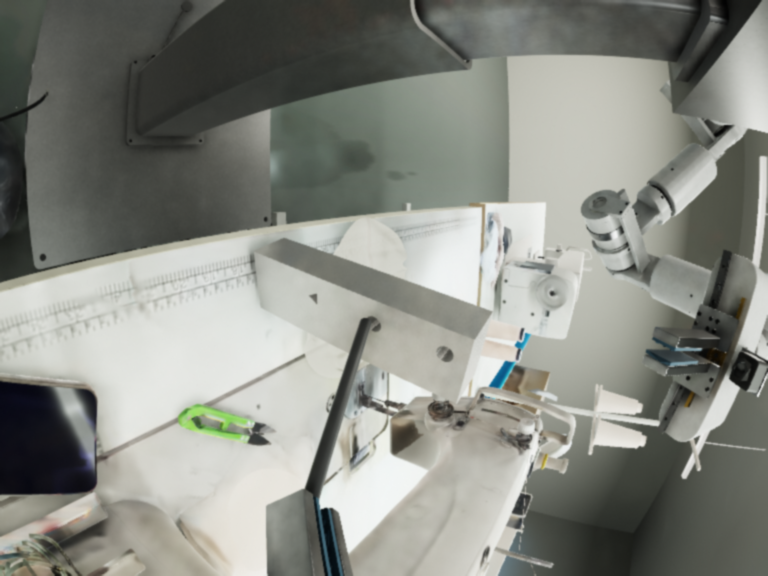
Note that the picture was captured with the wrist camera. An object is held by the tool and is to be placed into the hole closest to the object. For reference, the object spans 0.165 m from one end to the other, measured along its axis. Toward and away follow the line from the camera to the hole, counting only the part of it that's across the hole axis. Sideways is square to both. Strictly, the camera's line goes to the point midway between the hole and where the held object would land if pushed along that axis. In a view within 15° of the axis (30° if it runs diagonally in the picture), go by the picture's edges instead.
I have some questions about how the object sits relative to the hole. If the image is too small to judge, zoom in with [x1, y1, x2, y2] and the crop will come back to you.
[310, 270, 410, 370]
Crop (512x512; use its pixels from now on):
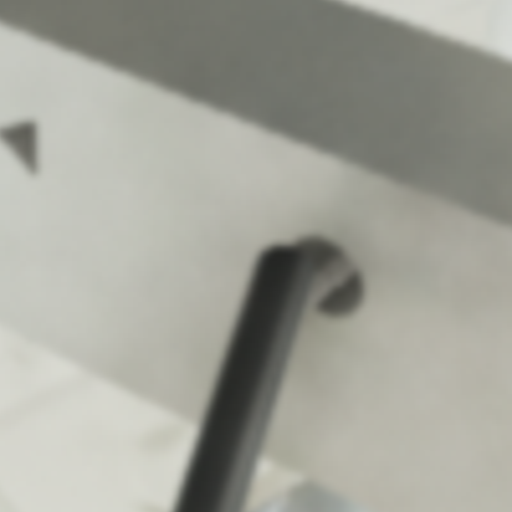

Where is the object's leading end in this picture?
[285, 267]

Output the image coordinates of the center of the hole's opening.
[325, 276]

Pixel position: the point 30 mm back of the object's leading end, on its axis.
[229, 445]

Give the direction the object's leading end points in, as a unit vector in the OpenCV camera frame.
[0.16, -0.56, 0.81]

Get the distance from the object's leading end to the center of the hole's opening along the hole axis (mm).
2.3 mm

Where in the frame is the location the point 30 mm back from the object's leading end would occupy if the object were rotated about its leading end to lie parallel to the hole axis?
[128, 396]

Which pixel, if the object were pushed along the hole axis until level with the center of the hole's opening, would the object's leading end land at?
[296, 258]

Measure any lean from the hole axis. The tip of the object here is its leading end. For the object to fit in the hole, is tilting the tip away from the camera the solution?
No

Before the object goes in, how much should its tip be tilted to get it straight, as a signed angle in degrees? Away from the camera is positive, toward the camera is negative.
-10°

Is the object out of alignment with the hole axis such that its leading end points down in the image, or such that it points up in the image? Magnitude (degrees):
up, 21°
